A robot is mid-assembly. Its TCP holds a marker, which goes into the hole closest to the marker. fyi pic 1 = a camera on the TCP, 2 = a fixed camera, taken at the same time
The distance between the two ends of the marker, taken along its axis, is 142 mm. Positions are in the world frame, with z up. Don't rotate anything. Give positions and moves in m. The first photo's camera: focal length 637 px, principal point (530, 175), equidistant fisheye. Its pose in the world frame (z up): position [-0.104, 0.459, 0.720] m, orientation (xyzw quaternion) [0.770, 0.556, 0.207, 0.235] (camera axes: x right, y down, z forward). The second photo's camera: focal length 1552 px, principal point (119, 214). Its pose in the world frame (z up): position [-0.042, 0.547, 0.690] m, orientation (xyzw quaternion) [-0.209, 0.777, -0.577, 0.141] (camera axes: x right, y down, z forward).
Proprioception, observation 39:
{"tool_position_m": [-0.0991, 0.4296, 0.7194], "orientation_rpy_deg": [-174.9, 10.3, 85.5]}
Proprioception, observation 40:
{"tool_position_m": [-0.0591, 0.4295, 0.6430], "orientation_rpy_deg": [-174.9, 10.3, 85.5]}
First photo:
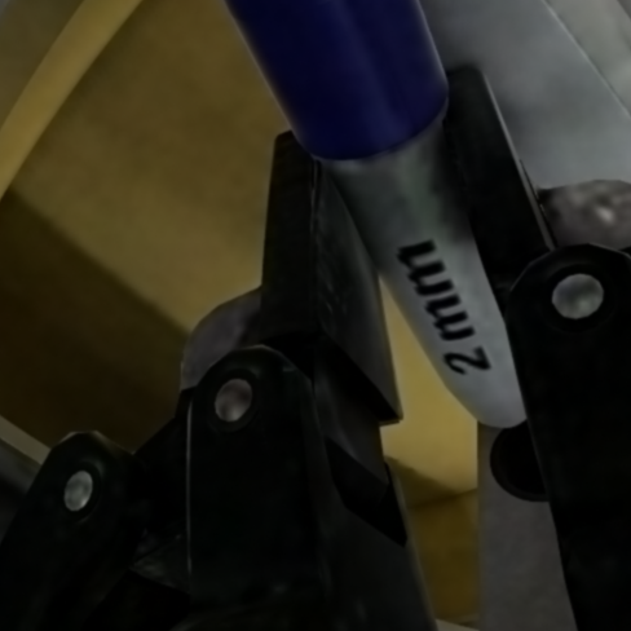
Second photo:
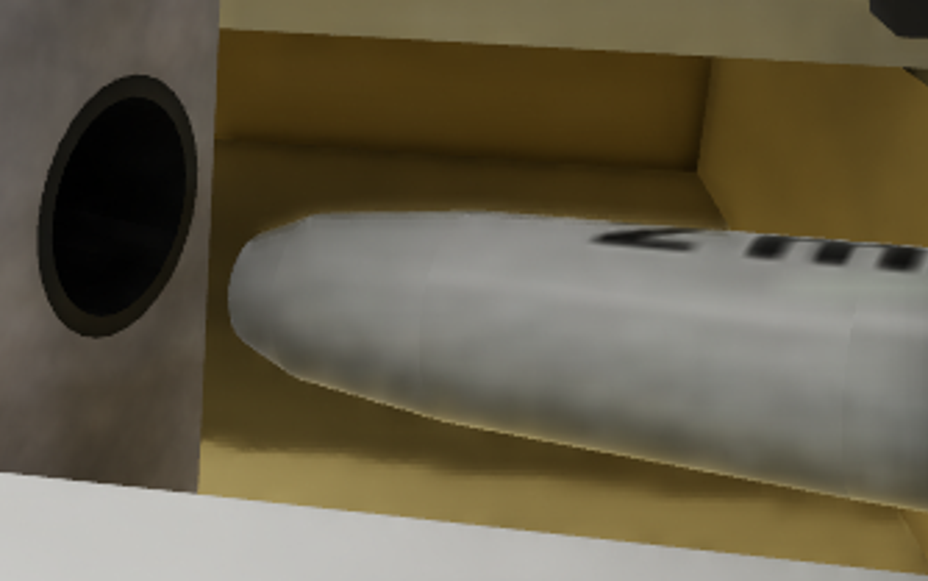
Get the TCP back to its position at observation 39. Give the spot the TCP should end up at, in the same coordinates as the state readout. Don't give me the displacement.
[-0.0991, 0.4296, 0.7194]
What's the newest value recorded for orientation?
[-174.9, 10.3, 85.5]
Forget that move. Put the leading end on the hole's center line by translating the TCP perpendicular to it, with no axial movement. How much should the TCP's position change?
[0.0006, 0.0056, 0.0070]
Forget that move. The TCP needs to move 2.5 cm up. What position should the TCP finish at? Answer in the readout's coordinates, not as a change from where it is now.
[-0.0591, 0.4295, 0.6680]
